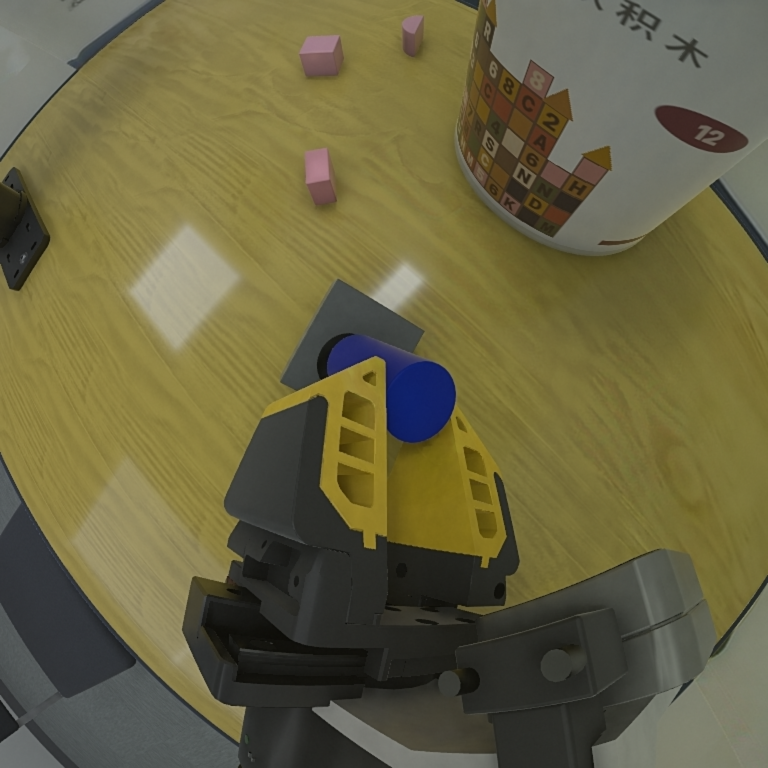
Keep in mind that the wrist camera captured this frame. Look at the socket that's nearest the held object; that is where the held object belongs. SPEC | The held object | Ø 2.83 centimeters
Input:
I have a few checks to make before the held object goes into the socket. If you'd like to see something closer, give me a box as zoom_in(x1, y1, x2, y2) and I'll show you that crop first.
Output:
zoom_in(300, 280, 460, 440)
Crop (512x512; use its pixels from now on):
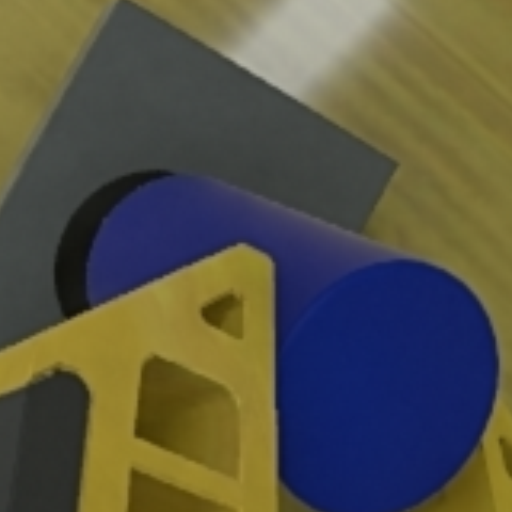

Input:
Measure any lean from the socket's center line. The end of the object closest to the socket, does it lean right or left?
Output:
It leans left.

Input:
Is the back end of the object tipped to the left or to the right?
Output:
right

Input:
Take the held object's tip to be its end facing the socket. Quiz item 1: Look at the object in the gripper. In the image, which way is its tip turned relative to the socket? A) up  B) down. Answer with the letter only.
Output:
A

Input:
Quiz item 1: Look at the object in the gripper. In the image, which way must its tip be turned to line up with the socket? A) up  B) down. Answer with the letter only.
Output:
B

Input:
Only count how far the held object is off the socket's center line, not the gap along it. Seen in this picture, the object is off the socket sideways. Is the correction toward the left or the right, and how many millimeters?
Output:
Toward the left, 1 mm
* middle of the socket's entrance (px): x=156, y=272
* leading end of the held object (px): x=179, y=271
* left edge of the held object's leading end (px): x=84, y=279
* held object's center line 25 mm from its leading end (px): x=253, y=315
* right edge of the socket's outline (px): x=255, y=269
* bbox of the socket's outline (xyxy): [54, 170, 254, 372]
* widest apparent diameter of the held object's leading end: 198 px
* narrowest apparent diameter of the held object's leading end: 177 px
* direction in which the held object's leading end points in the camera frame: [-0.44, -0.26, 0.86]
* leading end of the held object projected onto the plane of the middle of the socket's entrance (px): x=163, y=261
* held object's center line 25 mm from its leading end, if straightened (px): x=215, y=294
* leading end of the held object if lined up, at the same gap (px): x=171, y=283
